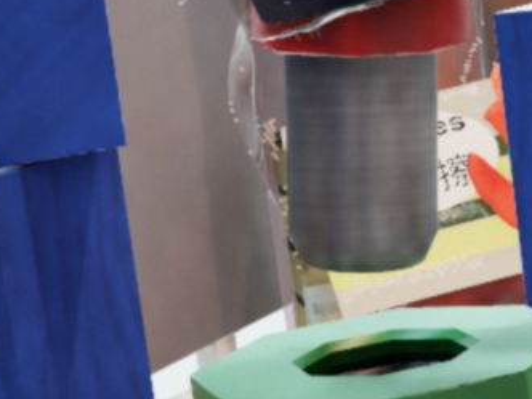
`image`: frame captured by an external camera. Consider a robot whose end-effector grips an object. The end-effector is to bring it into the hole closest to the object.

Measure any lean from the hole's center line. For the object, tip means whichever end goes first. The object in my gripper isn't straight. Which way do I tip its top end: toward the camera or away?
Away from the camera.
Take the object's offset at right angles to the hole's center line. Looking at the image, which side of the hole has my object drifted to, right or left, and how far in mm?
Left, 1.5 mm
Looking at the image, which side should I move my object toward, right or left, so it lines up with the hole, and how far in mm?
Right, 1.5 mm
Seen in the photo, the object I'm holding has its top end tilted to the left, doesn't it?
No
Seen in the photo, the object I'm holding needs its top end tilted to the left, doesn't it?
Yes
